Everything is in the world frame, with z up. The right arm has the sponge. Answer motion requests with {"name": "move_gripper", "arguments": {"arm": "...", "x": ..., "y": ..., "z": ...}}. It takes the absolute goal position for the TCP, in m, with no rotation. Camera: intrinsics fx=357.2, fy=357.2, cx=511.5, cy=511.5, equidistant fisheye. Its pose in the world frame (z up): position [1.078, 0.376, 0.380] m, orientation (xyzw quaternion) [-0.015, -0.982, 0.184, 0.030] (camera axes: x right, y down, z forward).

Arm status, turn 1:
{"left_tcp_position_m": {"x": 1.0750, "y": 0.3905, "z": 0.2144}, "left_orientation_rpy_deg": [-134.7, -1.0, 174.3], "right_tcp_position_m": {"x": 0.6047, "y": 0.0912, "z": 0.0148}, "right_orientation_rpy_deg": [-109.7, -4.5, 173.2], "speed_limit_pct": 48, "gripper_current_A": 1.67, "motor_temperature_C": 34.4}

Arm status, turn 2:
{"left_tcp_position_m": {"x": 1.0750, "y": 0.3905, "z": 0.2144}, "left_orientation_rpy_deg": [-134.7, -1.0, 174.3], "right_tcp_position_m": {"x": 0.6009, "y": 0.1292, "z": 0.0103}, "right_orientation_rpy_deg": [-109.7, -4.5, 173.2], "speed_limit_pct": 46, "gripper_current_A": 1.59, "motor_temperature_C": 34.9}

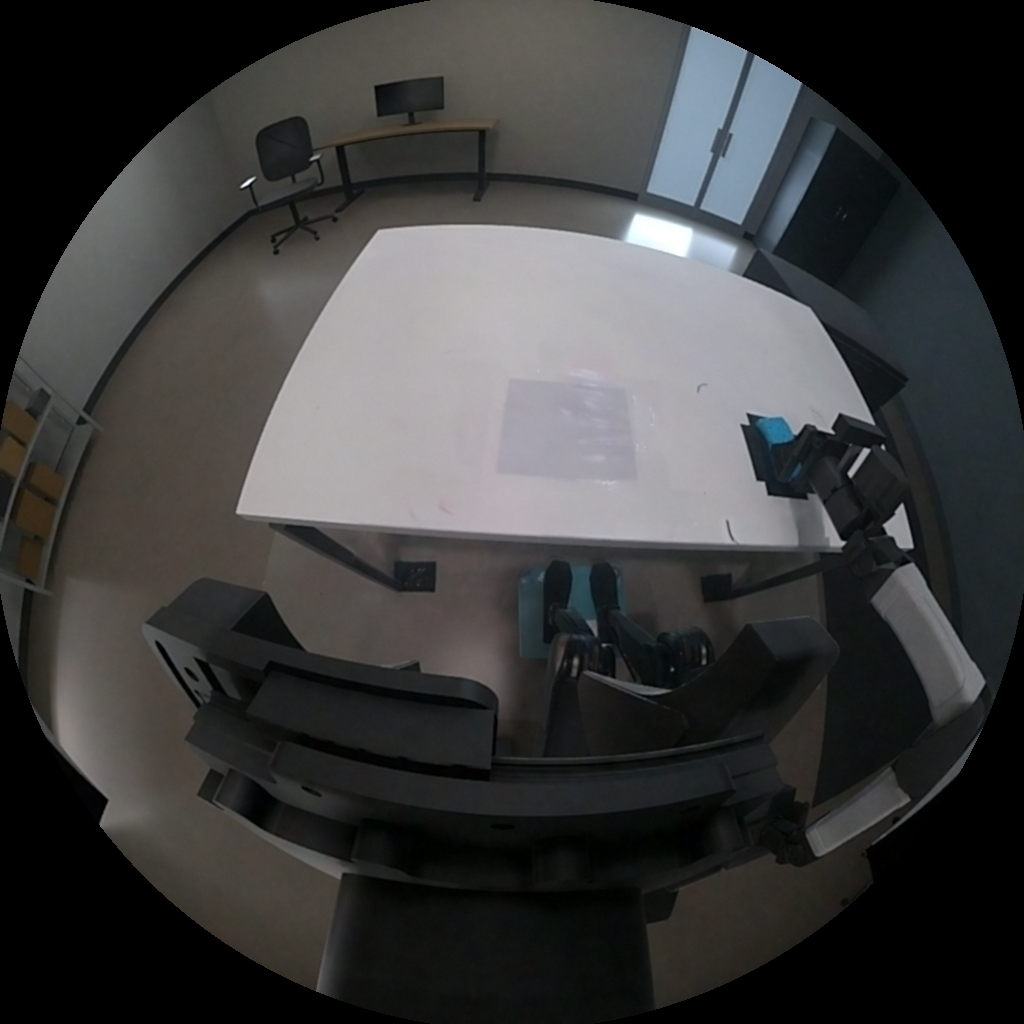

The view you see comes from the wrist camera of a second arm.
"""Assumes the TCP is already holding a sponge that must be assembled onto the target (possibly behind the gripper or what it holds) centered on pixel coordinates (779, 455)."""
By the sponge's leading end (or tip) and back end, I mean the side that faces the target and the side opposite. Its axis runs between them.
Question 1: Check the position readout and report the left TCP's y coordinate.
0.3905 m
